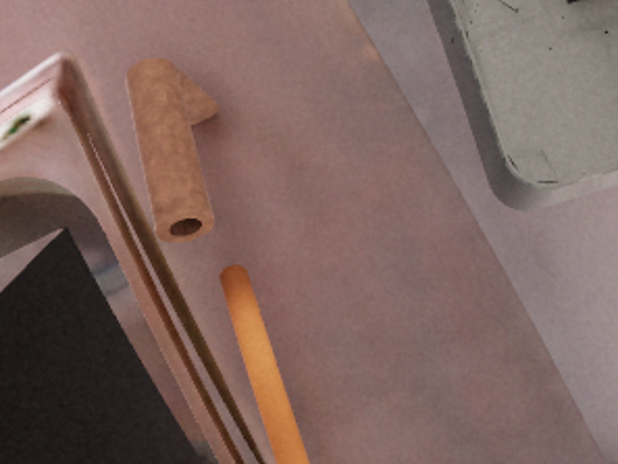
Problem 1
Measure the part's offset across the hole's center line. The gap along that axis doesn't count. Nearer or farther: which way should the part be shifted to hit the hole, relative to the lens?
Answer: Nearer
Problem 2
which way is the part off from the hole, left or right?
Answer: right
